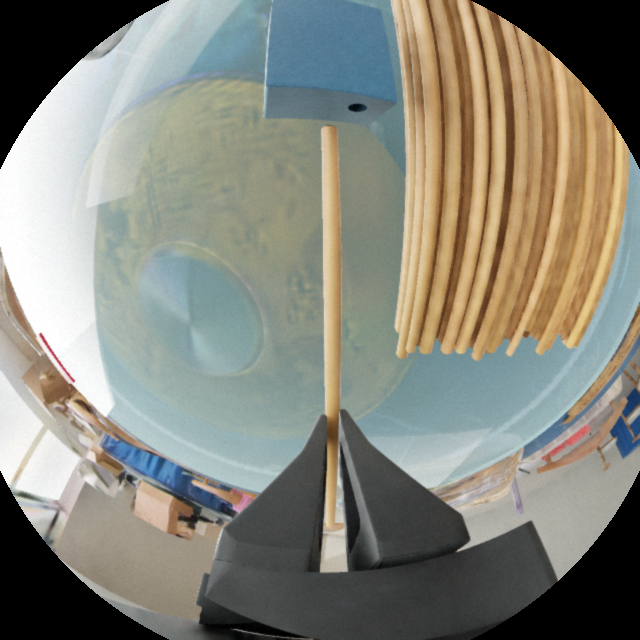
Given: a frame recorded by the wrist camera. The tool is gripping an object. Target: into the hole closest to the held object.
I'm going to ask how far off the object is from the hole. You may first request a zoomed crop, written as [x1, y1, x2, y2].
[280, 90, 390, 200]
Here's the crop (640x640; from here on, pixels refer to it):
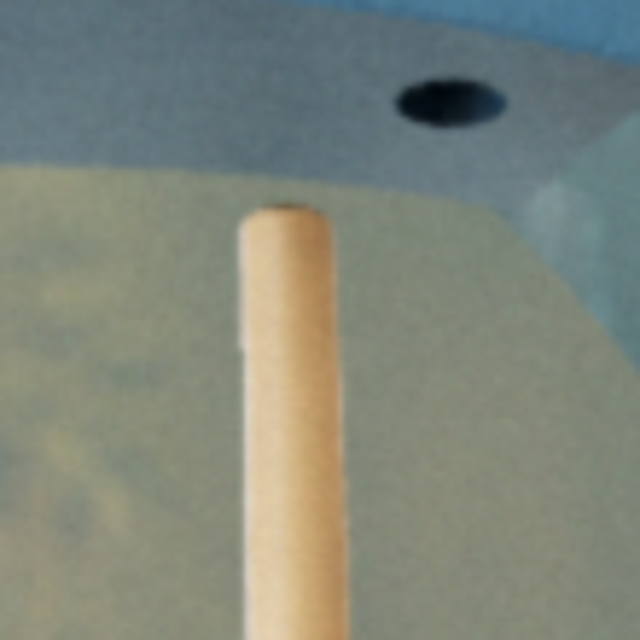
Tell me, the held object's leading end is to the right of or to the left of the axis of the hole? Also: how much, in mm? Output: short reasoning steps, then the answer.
Leading end at (286, 215), hole at (450, 103)
Gap along the axis ≈ 8.3 mm
Pushed straight in, it lands at (282, 102)
Its miss has a component of 168.1 px left
Scale that way ≈ 17.15 px/mm
Offset = 168.1 / 17.15 = 9.8 mm
So: Left, 9.8 mm
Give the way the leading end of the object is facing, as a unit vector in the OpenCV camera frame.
[-0.02, -0.93, -0.36]
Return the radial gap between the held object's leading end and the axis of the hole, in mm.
9.8 mm
